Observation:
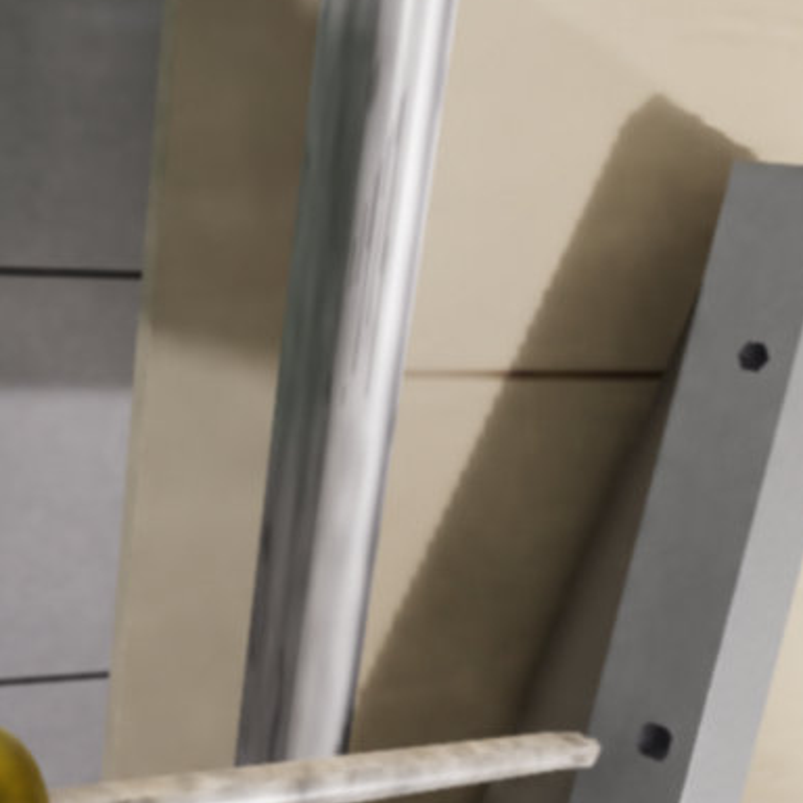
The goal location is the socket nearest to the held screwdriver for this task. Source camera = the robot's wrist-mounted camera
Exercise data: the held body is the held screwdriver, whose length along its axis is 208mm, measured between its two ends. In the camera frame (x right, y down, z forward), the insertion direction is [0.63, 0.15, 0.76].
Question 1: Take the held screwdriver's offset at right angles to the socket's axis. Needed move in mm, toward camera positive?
-4.5 mm
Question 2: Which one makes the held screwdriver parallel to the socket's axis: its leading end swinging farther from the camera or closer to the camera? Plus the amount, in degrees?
Closer, 1°
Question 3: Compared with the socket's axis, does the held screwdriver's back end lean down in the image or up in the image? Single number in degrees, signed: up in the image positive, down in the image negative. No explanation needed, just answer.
-1
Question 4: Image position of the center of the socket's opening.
(654, 741)
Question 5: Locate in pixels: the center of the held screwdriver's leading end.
(596, 748)
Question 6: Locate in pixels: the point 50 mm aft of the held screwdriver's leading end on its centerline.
(430, 770)
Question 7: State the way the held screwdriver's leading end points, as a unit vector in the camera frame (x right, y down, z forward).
[0.62, 0.14, 0.77]
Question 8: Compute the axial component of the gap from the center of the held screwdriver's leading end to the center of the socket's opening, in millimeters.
31.7 mm
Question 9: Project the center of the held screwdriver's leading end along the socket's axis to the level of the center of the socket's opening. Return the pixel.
(678, 740)
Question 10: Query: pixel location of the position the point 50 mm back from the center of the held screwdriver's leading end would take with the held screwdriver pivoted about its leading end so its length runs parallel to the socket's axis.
(425, 765)
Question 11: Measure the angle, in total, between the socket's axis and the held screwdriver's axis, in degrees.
1°
